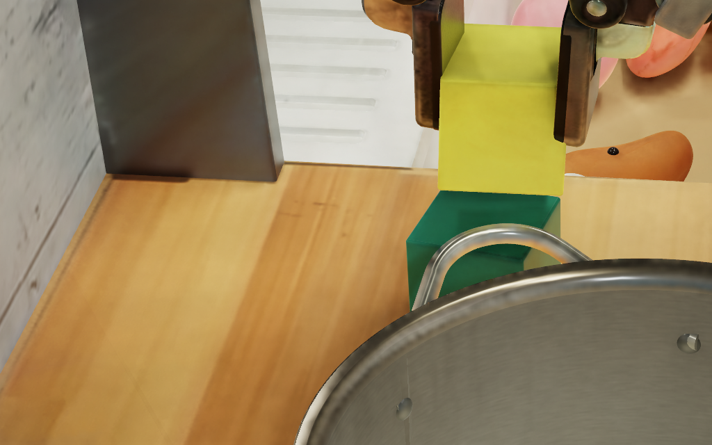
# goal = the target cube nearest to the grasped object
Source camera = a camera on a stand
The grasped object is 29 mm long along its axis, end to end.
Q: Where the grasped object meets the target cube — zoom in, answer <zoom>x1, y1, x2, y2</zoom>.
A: <zoom>360, 30, 680, 350</zoom>
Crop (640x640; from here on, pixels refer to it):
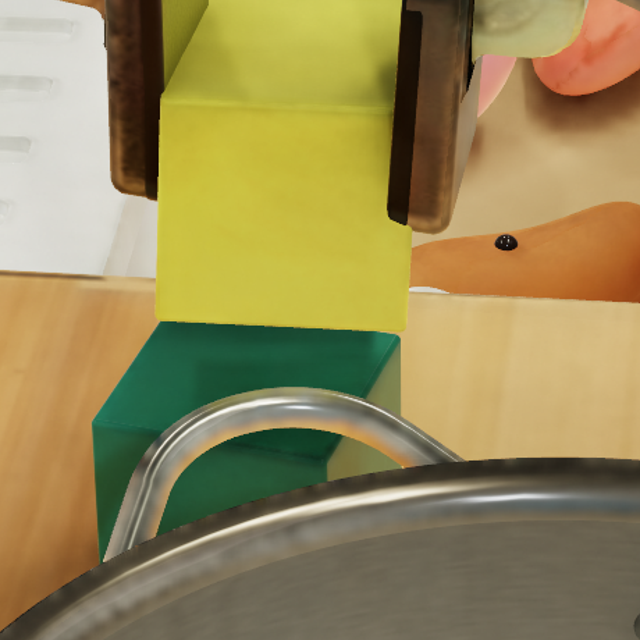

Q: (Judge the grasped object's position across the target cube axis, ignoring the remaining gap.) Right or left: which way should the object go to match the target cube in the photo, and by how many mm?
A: Left, 4.7 mm

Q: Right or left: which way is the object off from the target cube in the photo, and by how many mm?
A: Right, 4.7 mm

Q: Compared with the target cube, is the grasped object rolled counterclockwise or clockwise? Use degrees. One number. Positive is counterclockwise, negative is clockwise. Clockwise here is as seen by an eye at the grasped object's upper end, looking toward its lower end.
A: +17

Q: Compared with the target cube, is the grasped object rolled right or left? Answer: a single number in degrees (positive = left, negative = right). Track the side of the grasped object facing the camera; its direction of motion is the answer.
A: -17

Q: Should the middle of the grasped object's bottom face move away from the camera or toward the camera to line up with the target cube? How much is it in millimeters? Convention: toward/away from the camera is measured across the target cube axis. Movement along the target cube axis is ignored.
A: toward, 2.0 mm

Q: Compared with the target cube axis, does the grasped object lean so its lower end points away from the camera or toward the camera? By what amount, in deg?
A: toward, 1°

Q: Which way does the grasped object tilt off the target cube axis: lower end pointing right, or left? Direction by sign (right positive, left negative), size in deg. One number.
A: -3

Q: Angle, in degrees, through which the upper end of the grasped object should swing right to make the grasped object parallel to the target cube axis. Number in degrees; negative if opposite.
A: -3

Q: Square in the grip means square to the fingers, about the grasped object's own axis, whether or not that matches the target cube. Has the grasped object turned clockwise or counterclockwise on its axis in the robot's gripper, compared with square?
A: counterclockwise
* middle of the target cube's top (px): (247, 376)
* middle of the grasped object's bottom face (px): (284, 265)
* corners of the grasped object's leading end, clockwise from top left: (168, 199), (408, 210), (406, 334), (154, 322)
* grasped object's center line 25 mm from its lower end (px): (292, 78)
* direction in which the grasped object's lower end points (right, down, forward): [0.00, 0.85, 0.53]
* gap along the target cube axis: 14.1 mm
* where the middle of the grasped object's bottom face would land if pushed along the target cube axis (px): (286, 366)
